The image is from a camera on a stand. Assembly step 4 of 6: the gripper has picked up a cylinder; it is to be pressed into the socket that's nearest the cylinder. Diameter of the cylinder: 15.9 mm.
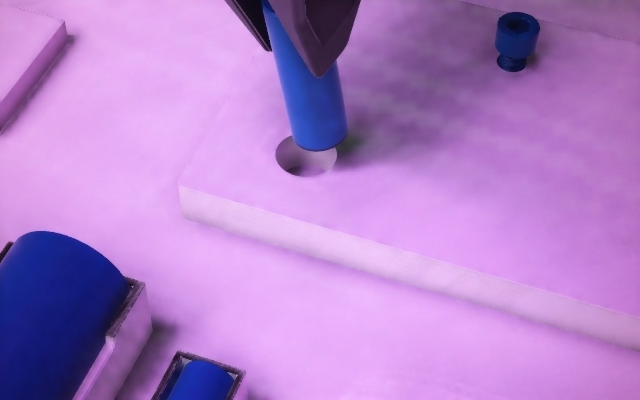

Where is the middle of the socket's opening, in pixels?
(306, 154)
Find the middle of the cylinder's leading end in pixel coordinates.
(320, 131)
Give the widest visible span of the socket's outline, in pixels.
60 px
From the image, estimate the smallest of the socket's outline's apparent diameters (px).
43 px
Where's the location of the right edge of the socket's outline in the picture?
(336, 154)
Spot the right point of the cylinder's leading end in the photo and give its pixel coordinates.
(348, 128)
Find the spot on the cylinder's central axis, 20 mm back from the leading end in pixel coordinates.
(309, 80)
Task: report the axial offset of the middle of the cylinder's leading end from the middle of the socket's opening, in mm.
9 mm
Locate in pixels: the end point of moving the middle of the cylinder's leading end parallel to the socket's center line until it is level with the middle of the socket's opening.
(320, 154)
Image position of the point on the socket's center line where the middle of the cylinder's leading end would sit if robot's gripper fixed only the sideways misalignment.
(306, 131)
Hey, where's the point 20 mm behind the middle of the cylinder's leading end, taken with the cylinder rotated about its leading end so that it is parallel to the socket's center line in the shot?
(321, 78)
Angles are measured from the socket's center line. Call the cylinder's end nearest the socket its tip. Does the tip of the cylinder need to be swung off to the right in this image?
No.
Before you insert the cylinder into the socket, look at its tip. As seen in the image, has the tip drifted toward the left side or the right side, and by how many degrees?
The right side, 9 degrees
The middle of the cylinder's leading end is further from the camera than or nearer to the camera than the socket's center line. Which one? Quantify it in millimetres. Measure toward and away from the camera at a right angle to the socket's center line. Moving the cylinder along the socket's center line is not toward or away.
0 mm
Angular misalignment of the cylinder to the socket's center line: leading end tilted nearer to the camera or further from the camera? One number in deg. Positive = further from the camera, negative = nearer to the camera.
1
